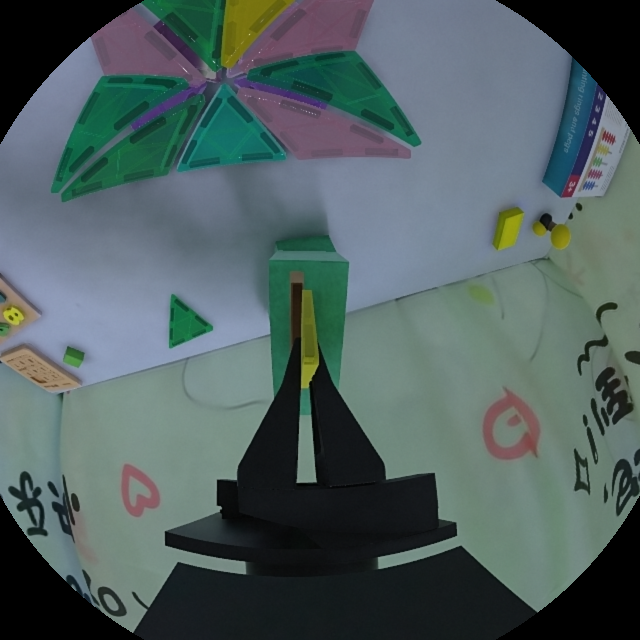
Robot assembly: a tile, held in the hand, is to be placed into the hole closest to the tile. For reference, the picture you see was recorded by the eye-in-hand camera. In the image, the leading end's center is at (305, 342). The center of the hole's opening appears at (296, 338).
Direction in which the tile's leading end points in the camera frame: [-0.06, -0.42, 0.90]
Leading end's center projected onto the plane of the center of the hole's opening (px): (305, 340)
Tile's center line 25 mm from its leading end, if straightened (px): (306, 363)

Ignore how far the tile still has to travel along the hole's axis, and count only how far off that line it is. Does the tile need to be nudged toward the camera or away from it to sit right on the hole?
Toward it

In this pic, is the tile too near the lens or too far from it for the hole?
Too far

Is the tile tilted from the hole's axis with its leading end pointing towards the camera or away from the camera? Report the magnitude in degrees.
4° towards

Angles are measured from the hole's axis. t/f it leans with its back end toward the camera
false
